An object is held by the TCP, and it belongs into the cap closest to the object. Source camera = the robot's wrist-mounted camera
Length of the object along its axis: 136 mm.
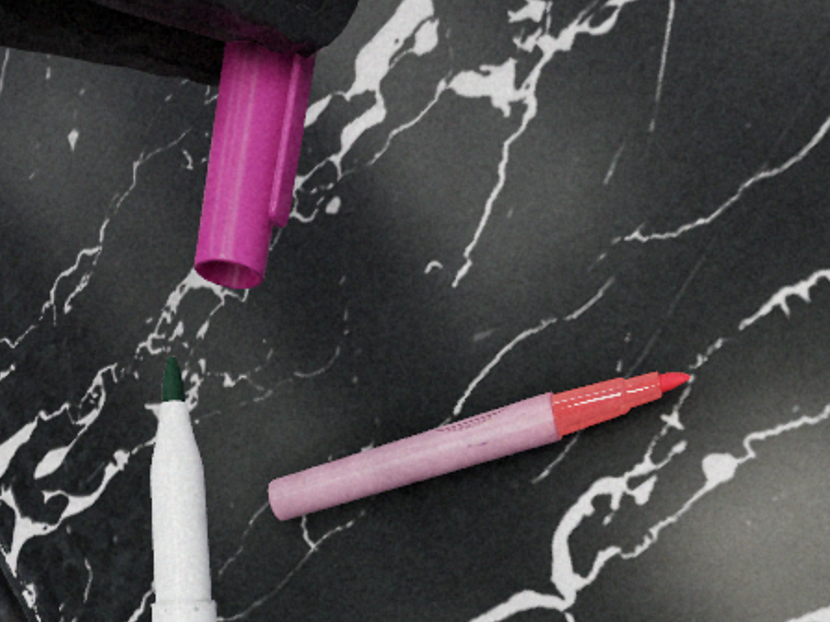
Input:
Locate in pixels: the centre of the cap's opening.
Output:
x=228, y=274
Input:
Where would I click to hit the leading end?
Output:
x=171, y=356
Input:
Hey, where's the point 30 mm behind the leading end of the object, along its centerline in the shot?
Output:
x=181, y=561
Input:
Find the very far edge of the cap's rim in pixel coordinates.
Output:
x=226, y=285
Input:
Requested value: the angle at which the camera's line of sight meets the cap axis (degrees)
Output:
70 degrees
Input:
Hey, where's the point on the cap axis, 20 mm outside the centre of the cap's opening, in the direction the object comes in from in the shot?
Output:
x=207, y=408
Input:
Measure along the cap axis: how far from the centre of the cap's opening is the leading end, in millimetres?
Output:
14.9 mm
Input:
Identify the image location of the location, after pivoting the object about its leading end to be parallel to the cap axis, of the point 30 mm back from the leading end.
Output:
x=141, y=559
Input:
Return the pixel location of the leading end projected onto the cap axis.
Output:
x=213, y=374
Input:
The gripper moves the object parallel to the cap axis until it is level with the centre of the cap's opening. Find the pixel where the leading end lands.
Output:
x=187, y=251
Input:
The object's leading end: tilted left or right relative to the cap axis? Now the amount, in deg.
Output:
Left, 12 degrees
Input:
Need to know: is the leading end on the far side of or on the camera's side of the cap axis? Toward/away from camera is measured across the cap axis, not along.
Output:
Camera's side
